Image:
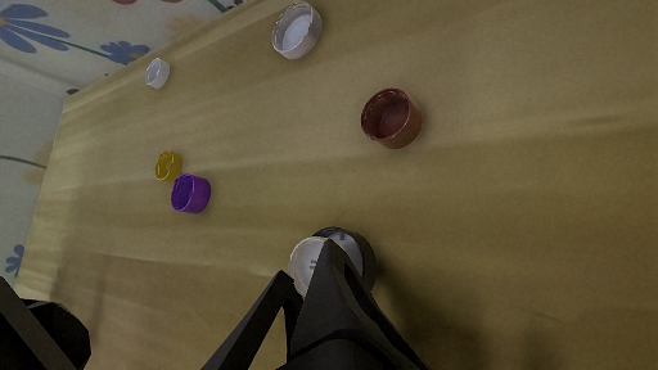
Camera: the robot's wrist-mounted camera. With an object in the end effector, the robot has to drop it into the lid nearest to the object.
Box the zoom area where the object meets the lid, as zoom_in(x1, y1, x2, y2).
zoom_in(270, 220, 410, 360)
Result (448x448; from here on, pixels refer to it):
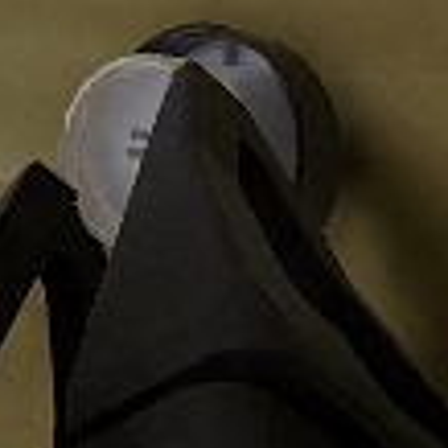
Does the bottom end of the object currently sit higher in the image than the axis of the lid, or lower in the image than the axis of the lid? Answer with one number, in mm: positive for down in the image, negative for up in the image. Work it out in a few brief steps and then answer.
Leading end at (173, 152), lid at (190, 151)
Gap along the axis ≈ 4.9 mm
Pushed straight in, it lands at (190, 153)
Its miss has a component of 1.8 px down in the image
Scale that way ≈ 6.17 px/mm
Offset = 1.8 / 6.17 = 0.3 mm
Answer: 0.3
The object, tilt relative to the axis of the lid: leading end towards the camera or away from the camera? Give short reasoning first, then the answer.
Leading end at (173, 152)
10 mm back along its center line: (143, 152)
If it were straight, that would be at (134, 149)
The difference has a component of 8.2 px towards the camera
At about 5.04 px/mm, that's 8.2 / 5.04 = 1.6 mm
Its rear end leans asin(1.6 / 10) = 9° that way, so its leading end points away from the camera
Answer: away
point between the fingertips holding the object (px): (132, 137)
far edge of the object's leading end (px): (93, 146)
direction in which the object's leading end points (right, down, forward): [0.45, 0.19, 0.87]
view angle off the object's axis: 27°
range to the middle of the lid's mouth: 19.3 cm
